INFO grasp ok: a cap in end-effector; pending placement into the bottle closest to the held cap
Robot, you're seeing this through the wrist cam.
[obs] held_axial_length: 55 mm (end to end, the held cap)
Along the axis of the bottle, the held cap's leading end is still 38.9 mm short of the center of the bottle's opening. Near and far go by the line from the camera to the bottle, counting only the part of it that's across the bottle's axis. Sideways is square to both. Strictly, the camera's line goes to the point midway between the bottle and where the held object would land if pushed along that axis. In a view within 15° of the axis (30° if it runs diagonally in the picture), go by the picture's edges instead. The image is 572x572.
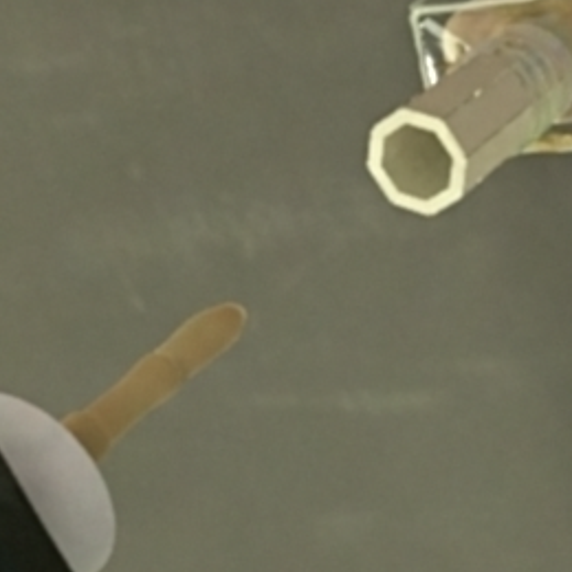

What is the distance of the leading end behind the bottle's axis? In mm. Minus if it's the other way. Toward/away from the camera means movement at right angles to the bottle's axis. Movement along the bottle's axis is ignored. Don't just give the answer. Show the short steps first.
Leading end at (233, 312), bottle at (416, 162)
Gap along the axis ≈ 38.9 mm
Pushed straight in, it lands at (448, 141)
Its miss has a component of 38.4 px toward the viewer
Scale that way ≈ 8.47 px/mm
Offset = 38.4 / 8.47 = 4.5 mm
=> -4.5

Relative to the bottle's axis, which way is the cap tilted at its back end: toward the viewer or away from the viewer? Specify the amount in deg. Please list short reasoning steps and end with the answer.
Leading end at (233, 312)
20 mm back along its center line: (86, 436)
If it were straight, that would be at (82, 433)
The difference has a component of 0.7 px toward the viewer
At about 9.1 px/mm, that's 0.7 / 9.1 = 0.1 mm
Its back end leans asin(0.1 / 20) = 0° that way
=> 0 degrees
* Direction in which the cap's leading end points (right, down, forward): [0.50, -0.46, 0.74]
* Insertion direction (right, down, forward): [0.51, -0.44, 0.73]
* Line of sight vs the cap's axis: 43 degrees
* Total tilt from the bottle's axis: 1 degree
